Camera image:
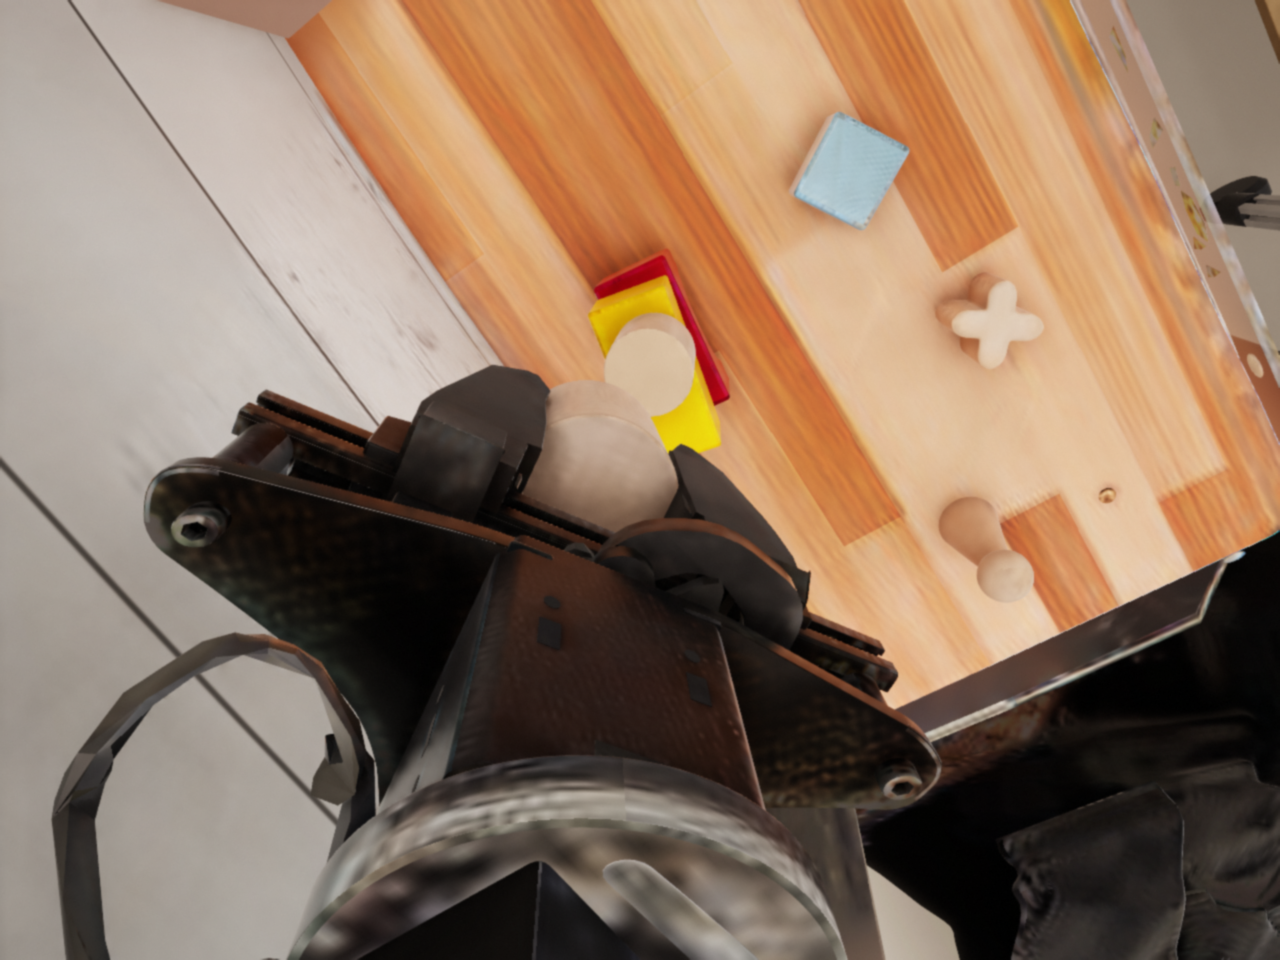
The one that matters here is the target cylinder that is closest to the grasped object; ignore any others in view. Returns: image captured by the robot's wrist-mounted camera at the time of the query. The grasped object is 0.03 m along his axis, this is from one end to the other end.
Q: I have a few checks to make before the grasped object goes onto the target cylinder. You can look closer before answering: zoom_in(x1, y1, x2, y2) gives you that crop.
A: zoom_in(470, 140, 830, 500)
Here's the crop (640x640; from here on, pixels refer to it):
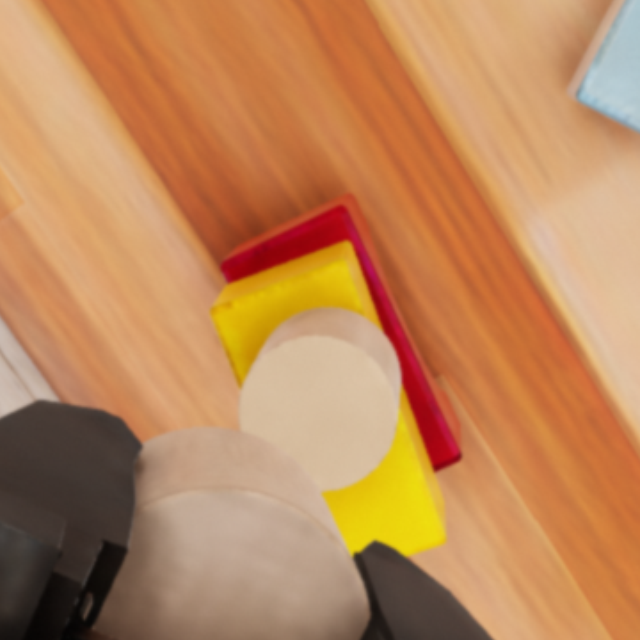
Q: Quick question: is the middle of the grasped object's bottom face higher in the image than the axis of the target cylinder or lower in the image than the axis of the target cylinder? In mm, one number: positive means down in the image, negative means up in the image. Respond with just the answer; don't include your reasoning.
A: -8.1
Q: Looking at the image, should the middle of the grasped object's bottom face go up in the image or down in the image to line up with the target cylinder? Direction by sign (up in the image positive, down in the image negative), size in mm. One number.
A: -8.1
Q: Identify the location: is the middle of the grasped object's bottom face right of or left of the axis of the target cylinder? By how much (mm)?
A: 5.1 mm left
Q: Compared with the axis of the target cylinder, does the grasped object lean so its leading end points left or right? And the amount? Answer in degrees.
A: 10 deg left
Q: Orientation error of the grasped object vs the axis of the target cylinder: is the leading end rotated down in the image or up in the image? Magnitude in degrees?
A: 3 deg down
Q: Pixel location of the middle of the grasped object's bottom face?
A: [206, 553]
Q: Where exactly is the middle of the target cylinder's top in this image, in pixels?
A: [317, 415]
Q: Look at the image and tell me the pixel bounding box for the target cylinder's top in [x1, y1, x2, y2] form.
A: [236, 335, 397, 492]
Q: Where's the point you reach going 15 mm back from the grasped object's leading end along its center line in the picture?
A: [211, 592]
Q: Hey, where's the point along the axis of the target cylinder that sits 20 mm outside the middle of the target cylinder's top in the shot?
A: [308, 444]
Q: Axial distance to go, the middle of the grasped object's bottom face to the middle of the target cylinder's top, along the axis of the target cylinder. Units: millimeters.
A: Unclear when looking along the axis: probably 76 to 103 mm. A look from the side would settle it.
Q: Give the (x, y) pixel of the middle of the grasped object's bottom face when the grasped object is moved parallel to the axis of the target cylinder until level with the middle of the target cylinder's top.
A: [288, 369]
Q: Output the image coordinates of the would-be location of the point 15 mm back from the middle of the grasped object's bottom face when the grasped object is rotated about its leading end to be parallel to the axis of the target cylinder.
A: [185, 600]
